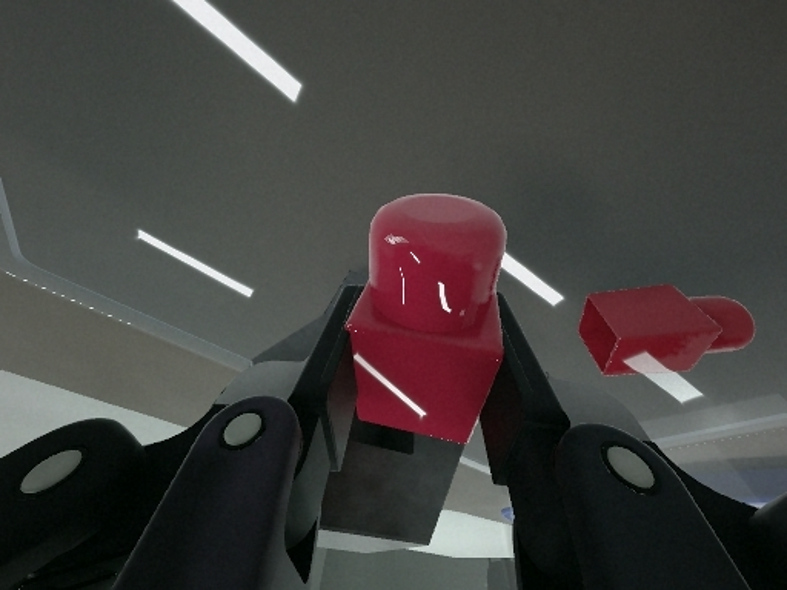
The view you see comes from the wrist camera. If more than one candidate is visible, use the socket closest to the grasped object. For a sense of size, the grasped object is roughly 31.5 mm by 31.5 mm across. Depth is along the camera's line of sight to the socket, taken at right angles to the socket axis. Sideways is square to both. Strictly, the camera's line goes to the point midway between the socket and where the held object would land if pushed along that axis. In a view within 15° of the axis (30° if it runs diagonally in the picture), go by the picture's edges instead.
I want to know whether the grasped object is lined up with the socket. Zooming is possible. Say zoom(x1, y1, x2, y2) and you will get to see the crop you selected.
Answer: zoom(290, 80, 730, 520)
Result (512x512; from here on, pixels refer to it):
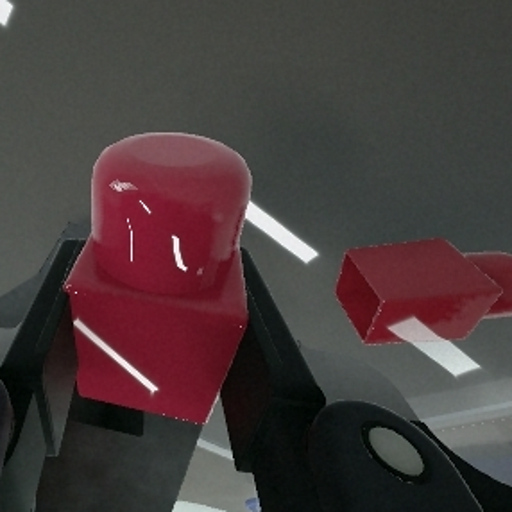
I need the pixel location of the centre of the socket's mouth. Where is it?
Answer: (96, 366)
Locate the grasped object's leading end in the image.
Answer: (149, 353)
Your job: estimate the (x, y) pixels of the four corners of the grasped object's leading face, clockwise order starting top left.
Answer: (108, 302), (207, 319), (208, 426), (76, 395)
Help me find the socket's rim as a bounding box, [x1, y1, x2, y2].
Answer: [29, 307, 144, 437]
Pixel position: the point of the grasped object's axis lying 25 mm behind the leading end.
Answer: (156, 289)
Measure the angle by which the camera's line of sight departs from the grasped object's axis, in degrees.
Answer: 33.5
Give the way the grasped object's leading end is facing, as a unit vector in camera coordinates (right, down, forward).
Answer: [0.00, 0.79, 0.62]
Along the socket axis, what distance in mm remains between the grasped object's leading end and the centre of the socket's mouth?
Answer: 22 mm
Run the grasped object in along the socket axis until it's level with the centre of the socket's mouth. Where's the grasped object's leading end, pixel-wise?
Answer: (116, 384)
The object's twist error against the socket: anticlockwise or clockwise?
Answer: The twist error is clockwise.
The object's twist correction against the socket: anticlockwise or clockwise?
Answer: The twist correction is anticlockwise.
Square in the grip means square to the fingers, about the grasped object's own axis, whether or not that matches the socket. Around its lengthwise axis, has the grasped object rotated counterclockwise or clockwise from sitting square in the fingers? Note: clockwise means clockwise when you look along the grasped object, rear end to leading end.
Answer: clockwise
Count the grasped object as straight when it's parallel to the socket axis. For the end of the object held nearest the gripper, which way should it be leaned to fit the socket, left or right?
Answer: right
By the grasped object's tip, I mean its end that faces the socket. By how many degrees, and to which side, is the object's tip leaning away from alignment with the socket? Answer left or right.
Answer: 21.8 degrees, right
